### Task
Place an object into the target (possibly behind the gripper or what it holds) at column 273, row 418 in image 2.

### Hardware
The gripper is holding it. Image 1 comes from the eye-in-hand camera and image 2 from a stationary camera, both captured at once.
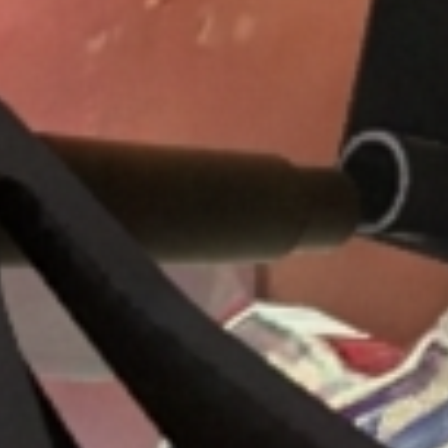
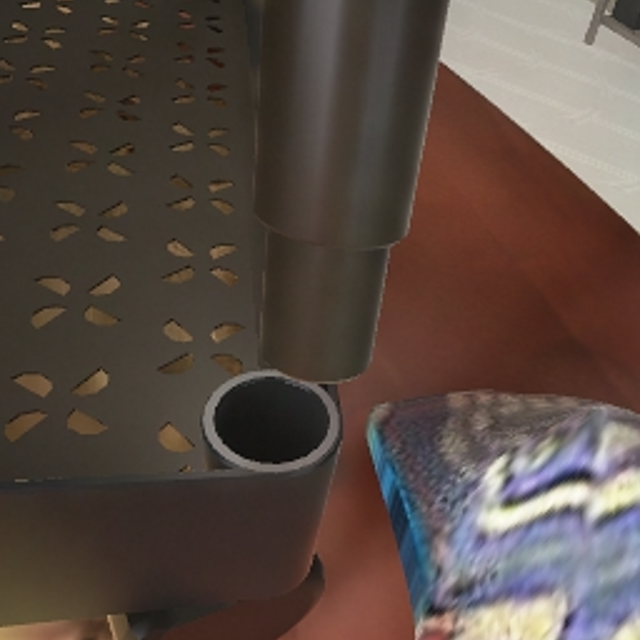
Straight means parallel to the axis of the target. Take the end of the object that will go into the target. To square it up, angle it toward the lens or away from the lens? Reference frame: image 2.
Away from the lens
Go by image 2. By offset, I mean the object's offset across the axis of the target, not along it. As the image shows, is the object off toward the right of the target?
Yes
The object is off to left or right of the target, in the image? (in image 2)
Right
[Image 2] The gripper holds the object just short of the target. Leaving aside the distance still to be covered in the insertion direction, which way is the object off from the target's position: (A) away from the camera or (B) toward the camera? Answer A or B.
A
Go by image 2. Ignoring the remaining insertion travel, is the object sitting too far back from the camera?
Yes.
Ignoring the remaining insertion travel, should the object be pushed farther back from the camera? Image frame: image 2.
No.
